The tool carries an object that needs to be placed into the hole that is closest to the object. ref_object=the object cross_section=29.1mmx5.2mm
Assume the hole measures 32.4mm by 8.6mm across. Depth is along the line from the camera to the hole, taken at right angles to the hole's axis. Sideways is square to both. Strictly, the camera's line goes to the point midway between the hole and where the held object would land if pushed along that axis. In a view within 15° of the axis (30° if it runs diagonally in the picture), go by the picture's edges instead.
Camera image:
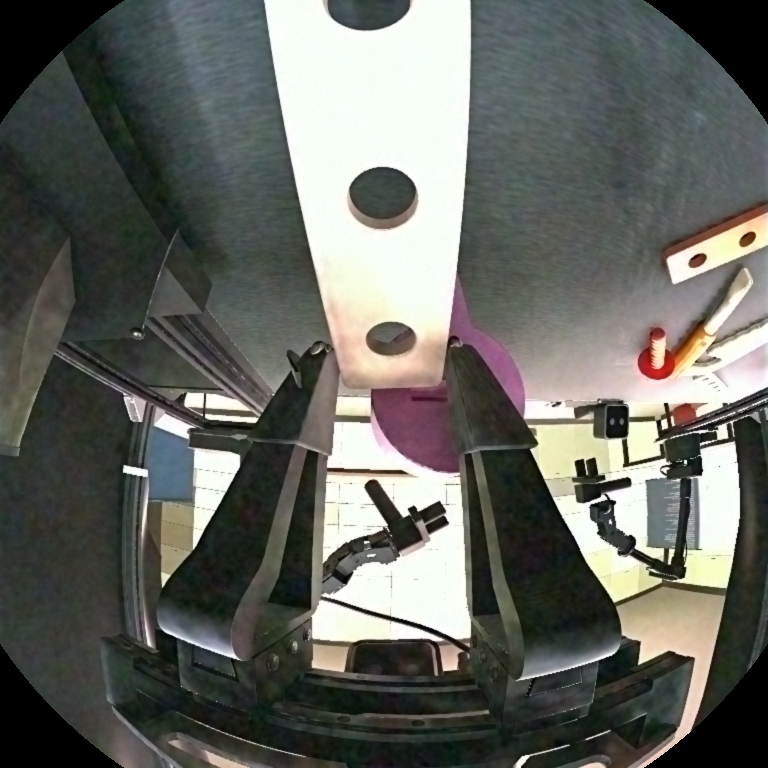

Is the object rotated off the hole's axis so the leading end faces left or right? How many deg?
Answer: 13° right
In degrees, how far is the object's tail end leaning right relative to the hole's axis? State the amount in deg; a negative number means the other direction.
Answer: -13
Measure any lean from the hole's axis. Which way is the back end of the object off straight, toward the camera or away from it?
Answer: Away from the camera, by 11°.
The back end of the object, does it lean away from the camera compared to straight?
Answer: Yes
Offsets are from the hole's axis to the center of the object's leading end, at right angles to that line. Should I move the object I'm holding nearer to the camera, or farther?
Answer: I should move it farther.
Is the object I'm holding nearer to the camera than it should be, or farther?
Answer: It's nearer than it should be.
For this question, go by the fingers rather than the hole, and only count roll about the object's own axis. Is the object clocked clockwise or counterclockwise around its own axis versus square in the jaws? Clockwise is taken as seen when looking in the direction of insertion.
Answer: Counterclockwise
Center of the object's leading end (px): [392, 381]
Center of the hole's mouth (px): [453, 391]
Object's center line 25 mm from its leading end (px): [389, 321]
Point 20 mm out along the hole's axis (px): [468, 371]
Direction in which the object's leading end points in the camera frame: [0.05, 0.58, 0.81]
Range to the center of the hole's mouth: 12.2 cm
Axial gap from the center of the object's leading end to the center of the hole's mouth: 20 mm
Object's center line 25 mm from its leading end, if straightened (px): [400, 344]
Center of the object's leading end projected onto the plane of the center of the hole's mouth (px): [388, 400]
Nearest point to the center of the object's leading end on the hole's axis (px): [468, 370]
